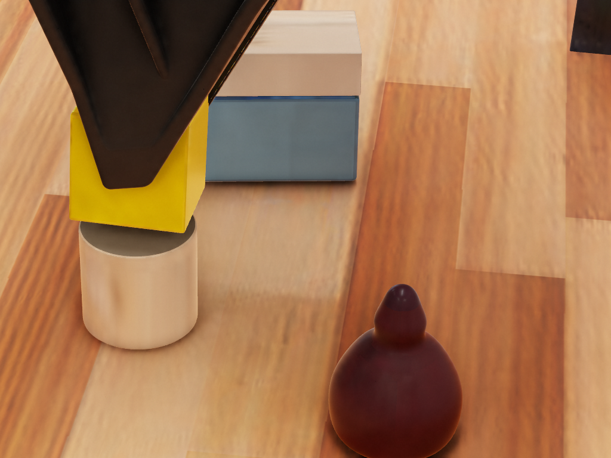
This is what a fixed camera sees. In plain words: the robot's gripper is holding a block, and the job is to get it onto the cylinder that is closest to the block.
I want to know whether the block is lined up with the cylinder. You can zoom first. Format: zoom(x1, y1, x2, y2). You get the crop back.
zoom(20, 100, 260, 340)
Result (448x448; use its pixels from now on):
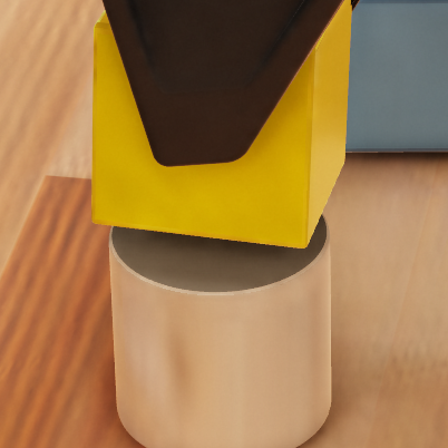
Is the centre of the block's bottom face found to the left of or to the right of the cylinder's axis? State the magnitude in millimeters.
0.3 mm right
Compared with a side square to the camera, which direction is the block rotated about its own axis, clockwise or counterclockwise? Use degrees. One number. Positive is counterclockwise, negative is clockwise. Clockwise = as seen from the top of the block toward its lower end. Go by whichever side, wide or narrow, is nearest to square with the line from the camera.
-12
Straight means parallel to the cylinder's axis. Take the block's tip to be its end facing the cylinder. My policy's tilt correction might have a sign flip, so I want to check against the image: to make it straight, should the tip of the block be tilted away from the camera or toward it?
The tip should be tilted away from the camera.
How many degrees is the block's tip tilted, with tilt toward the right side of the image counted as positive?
-3°
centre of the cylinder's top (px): [219, 231]
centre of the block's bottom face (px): [220, 193]
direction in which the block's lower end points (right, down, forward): [-0.07, 0.89, 0.45]
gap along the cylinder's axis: 6.5 mm
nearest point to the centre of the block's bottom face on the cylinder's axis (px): [218, 191]
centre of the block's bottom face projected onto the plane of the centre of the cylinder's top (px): [221, 233]
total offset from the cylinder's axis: 0.6 mm
